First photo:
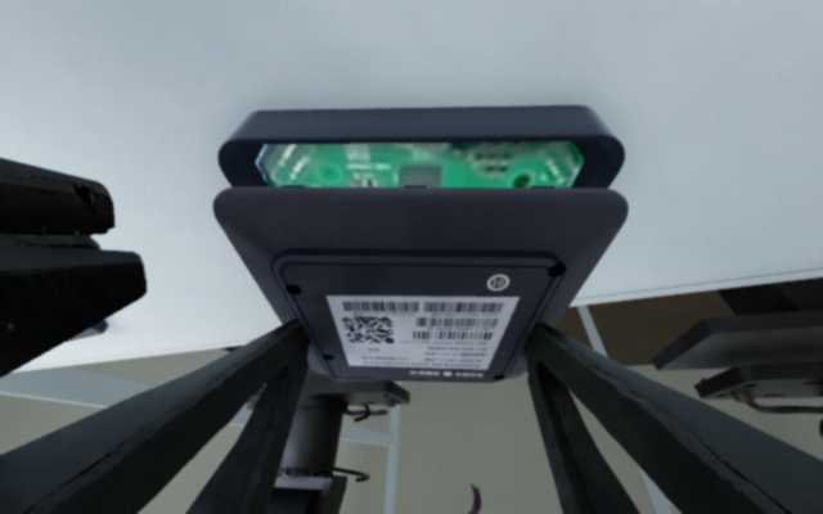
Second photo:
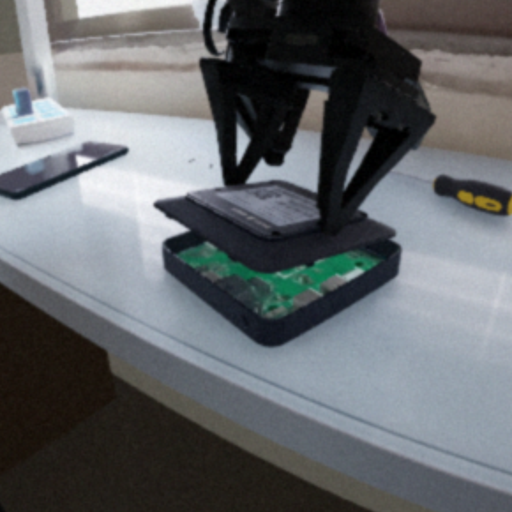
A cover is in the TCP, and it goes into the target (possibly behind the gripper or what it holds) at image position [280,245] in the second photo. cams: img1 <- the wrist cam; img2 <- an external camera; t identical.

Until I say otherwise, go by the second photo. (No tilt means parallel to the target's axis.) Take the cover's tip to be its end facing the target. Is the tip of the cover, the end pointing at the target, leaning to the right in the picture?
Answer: No
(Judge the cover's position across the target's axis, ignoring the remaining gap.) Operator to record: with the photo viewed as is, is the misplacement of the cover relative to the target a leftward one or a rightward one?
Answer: Leftward
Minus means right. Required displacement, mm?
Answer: -4.1 mm
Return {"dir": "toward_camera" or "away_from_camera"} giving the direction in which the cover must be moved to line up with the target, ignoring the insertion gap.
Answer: {"dir": "away_from_camera"}
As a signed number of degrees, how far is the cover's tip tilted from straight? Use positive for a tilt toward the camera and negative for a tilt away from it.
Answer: +6°
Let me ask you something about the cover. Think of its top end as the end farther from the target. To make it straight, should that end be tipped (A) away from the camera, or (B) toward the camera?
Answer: B
